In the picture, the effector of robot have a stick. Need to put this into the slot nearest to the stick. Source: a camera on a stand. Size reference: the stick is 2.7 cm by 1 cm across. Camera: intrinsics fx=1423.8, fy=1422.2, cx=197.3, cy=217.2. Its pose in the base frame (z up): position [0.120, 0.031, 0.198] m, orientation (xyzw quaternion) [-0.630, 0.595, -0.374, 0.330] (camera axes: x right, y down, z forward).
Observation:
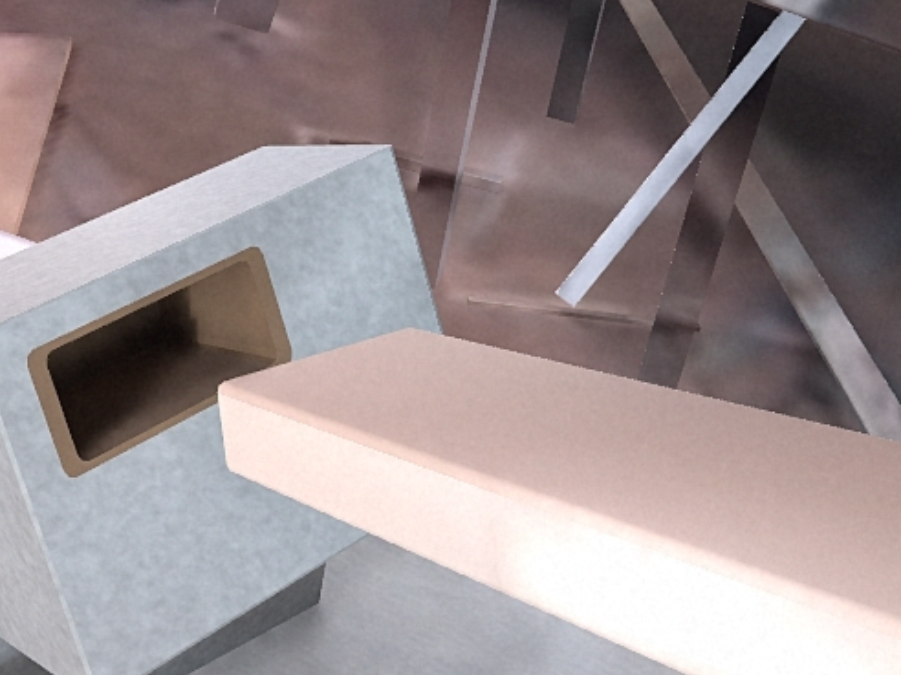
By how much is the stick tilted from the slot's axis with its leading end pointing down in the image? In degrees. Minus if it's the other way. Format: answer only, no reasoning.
-3

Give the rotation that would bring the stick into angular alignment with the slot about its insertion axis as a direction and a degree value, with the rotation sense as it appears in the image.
anticlockwise 10 deg

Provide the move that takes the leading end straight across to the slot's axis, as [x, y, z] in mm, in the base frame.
[0.0, 0.3, 0.3]

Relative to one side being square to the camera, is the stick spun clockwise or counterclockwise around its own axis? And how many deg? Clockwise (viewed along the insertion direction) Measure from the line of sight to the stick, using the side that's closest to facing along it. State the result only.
29 deg counterclockwise

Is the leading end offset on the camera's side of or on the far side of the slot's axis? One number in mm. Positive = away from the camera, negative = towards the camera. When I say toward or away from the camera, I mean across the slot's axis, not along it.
0

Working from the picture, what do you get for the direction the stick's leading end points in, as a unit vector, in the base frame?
[0.78, 0.48, -0.40]

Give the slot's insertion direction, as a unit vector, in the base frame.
[0.75, 0.50, -0.44]

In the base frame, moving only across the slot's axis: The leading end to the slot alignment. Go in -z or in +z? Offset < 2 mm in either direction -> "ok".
ok

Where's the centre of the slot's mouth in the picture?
[167, 357]

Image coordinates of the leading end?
[325, 396]

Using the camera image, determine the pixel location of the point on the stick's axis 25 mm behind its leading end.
[478, 446]

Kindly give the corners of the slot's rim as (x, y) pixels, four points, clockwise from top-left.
[43, 354], [247, 257], [279, 361], [81, 465]

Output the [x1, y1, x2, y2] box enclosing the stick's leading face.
[216, 325, 425, 473]

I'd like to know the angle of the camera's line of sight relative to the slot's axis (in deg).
31

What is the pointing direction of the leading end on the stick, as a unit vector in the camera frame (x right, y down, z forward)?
[-0.51, -0.08, 0.86]

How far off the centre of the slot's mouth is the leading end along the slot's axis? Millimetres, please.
34 mm

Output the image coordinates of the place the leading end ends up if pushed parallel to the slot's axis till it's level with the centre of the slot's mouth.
[169, 359]

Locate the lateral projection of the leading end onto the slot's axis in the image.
[322, 394]

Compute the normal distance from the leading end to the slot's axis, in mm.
0
